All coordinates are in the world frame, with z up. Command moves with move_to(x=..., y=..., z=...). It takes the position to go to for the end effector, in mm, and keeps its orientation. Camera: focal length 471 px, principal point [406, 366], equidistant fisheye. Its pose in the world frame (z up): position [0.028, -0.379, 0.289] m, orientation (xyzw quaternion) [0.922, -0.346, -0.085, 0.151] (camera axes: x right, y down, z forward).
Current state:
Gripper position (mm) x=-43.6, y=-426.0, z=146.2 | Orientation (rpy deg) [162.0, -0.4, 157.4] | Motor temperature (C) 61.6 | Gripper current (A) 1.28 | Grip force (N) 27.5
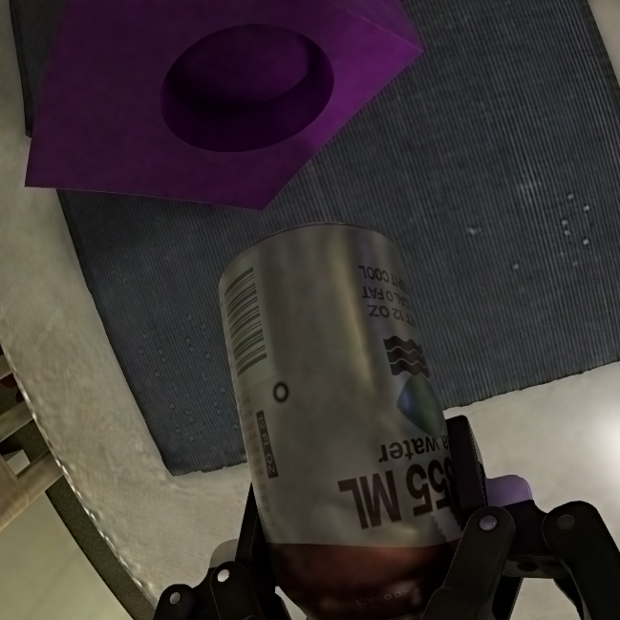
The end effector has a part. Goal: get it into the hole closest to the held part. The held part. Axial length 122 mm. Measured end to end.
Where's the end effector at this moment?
x=-43.6, y=-426.0, z=146.2
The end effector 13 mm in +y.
move_to(x=-43.6, y=-413.0, z=146.2)
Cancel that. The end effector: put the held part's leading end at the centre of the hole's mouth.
move_to(x=-19.4, y=-356.4, z=130.7)
